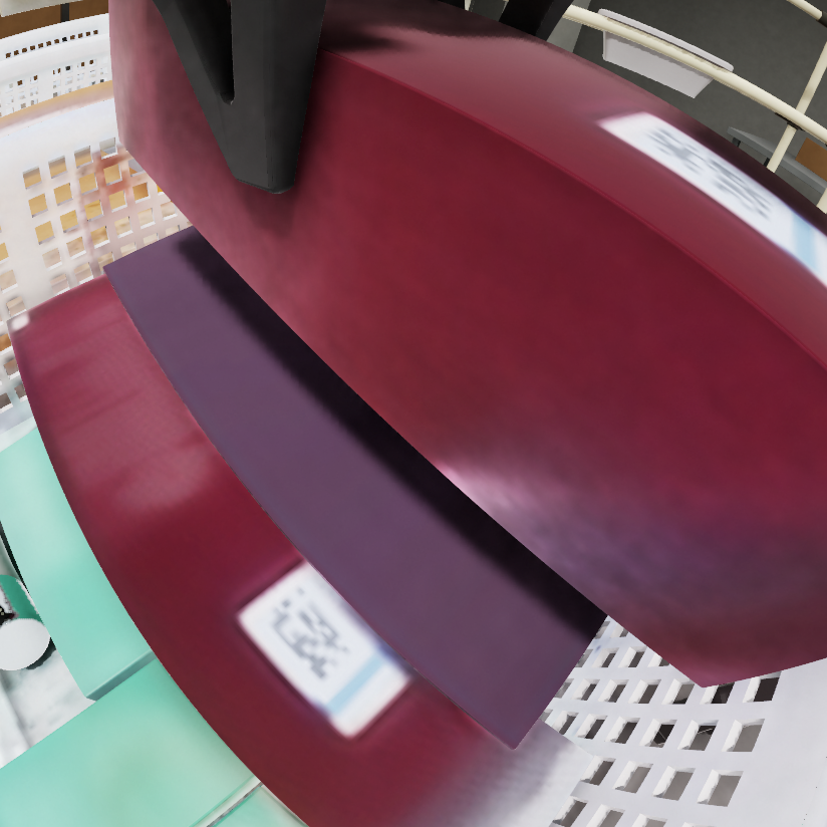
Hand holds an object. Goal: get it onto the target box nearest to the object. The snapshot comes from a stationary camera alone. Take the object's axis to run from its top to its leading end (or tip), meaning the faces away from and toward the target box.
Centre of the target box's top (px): (288, 391)
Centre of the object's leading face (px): (370, 258)
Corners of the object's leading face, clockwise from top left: (114, 136), (248, 95), (776, 485), (700, 688)
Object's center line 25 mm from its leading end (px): (386, 164)
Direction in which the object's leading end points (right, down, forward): [-0.26, 0.61, 0.75]
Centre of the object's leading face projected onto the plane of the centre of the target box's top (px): (352, 394)
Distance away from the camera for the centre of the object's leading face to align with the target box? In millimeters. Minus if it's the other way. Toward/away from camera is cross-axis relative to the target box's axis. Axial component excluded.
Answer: -0.2
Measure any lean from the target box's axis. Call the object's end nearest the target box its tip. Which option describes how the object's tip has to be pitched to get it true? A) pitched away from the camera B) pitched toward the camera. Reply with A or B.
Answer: B
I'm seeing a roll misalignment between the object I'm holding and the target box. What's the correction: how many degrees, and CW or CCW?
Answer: 1.9° CW
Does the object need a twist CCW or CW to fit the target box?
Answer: It needs a 1.9° twist CW.
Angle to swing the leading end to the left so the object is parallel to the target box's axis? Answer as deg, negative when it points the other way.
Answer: 0.4
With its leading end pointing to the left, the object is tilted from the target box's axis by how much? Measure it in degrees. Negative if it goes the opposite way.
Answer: -0.4
